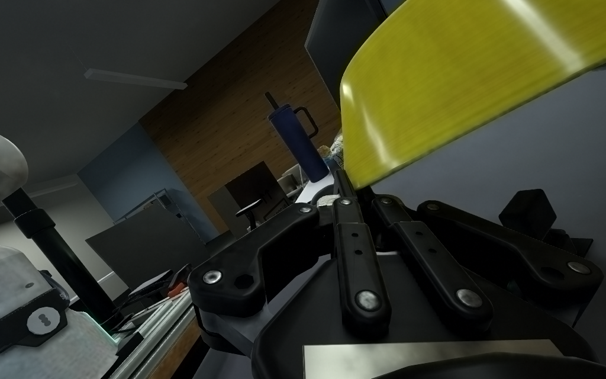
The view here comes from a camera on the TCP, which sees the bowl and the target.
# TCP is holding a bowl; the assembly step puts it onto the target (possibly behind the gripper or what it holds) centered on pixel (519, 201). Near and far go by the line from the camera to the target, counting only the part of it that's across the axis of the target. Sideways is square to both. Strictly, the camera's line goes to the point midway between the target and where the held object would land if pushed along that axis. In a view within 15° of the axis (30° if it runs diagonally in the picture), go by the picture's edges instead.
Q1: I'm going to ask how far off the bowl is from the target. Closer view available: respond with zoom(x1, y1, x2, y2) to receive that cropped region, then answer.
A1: zoom(246, 0, 606, 360)
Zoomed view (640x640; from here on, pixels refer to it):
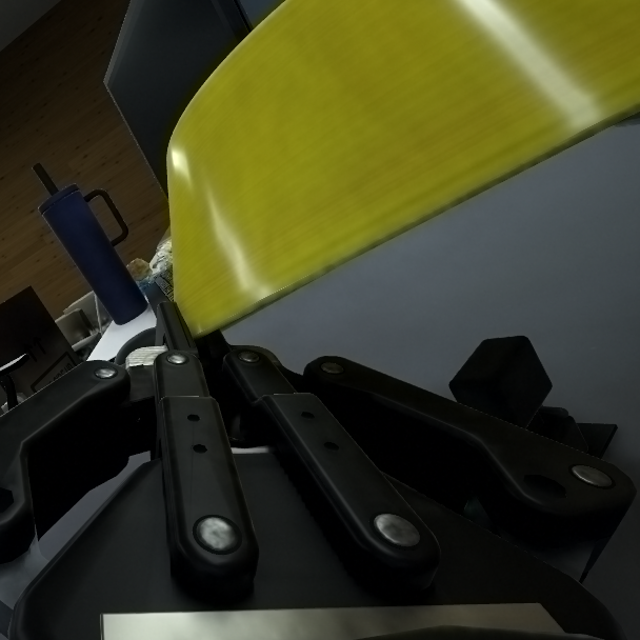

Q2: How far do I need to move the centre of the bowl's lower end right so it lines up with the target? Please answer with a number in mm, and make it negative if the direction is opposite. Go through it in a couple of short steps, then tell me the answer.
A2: Lower end at (421, 224), target at (486, 358)
Gap along the axis ≈ 53.3 mm
Pushed straight on, it lands at (493, 359)
Its miss has a component of 5.6 px right
Scale that way ≈ 3.55 px/mm
Offset = 5.6 / 3.55 = 1.6 mm
=> -1.6

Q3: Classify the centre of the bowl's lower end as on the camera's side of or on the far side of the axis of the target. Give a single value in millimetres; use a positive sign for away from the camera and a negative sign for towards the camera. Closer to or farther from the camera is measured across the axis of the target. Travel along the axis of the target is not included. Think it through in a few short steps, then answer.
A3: Lower end at (421, 224), target at (486, 358)
Gap along the axis ≈ 53.3 mm
Pushed straight on, it lands at (493, 359)
Its miss has a component of 3.3 px towards the camera
Scale that way ≈ 1.45 px/mm
Offset = 3.3 / 1.45 = 2.3 mm
=> -2.3

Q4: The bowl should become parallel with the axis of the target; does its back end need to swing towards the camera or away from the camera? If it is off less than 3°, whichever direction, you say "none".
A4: towards
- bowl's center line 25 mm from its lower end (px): (382, 158)
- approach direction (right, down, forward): [0.54, 0.83, 0.14]
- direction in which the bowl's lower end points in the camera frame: [0.46, 0.89, -0.09]
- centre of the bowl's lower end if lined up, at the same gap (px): (415, 225)
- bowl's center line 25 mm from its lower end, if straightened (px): (386, 156)
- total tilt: 15°
